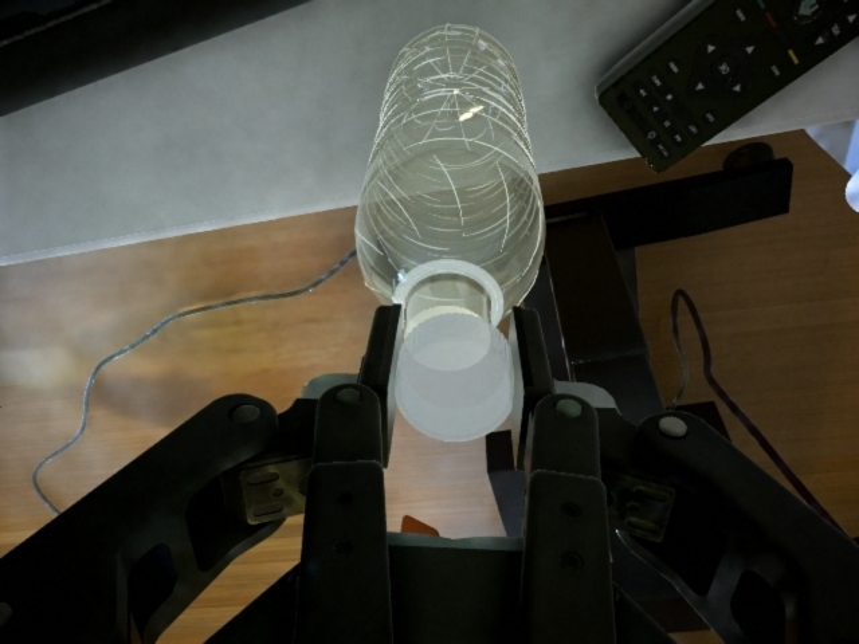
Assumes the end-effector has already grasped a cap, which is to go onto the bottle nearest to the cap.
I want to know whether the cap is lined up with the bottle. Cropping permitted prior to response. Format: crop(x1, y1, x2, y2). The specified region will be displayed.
crop(340, 200, 550, 410)
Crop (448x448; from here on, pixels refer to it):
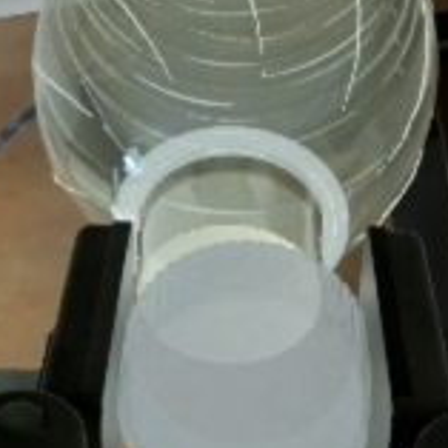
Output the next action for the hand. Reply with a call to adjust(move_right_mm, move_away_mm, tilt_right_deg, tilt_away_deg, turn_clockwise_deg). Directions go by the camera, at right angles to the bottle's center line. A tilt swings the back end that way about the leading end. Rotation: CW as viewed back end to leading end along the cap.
adjust(-2.2, 4.3, 0, 15, 0)
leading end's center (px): (246, 351)
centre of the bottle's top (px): (229, 297)
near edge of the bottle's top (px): (230, 223)
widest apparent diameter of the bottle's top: 187 px
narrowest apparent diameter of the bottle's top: 140 px
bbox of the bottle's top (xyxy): [136, 224, 322, 364]
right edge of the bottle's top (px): (323, 299)
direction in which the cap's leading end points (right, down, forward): [0.04, -0.42, 0.91]
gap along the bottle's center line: 14 mm
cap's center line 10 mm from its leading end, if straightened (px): (245, 413)
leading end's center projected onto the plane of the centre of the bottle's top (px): (246, 272)
